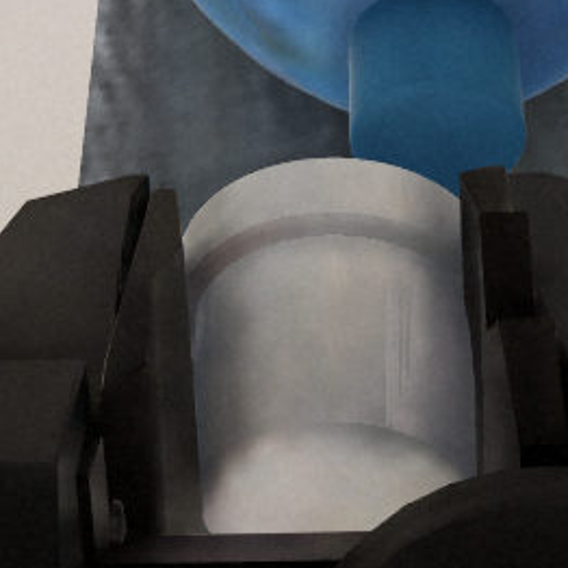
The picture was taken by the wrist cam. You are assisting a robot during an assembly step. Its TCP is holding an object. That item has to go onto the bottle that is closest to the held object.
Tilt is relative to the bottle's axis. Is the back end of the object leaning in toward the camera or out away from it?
toward
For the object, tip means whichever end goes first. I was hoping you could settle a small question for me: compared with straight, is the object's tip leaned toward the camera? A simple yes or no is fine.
No
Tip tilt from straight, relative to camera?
4° away from the camera.
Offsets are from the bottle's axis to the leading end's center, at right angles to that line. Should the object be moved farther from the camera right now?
Yes
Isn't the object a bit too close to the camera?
Yes
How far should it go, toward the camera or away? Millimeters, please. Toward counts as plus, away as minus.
-3.0 mm
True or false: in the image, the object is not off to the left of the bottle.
False
